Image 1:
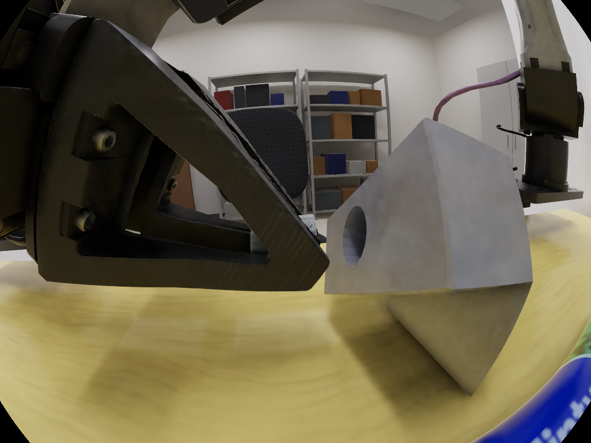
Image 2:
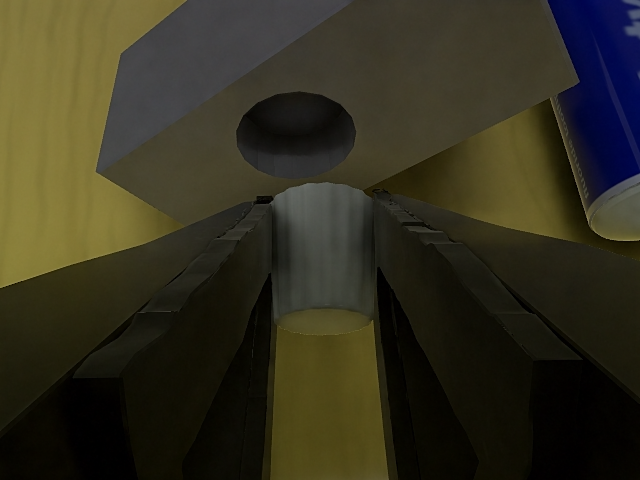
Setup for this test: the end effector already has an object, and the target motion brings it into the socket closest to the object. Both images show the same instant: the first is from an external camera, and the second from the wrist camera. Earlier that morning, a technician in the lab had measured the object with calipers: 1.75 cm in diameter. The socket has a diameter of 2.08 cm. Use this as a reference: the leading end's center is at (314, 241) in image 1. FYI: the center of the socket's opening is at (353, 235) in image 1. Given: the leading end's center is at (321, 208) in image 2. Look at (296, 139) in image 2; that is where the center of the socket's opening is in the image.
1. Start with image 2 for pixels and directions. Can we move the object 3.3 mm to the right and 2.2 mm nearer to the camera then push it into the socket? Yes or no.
No. That move goes the wrong way. Tilt the object's tail end 4° to the right and 10° nearer to the camera, pivoting on its leading end. Move the object 3.3 mm to the left and 2.2 mm nearer to the camera. Then slide it straight in.

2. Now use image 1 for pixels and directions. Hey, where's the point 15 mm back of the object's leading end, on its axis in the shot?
(267, 243)

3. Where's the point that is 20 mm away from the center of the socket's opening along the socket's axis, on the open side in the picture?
(295, 229)

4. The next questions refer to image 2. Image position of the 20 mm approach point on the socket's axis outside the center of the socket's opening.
(302, 232)

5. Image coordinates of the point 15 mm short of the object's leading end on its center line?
(323, 295)

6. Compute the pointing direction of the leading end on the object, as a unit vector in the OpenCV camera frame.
[-0.01, -0.91, 0.42]

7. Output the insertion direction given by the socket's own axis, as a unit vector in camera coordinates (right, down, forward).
[-0.07, -0.82, 0.57]

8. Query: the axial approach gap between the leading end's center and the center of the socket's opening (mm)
13.8 mm

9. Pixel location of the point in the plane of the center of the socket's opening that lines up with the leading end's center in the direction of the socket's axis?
(316, 146)

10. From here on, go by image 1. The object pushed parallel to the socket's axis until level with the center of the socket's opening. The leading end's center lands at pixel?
(355, 245)

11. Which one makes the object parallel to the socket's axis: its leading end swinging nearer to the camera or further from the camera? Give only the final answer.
further

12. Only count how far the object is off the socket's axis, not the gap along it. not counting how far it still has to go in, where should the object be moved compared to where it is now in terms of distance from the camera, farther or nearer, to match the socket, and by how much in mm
farther, 2.4 mm

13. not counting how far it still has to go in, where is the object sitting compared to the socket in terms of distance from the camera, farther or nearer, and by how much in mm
nearer, 2.4 mm
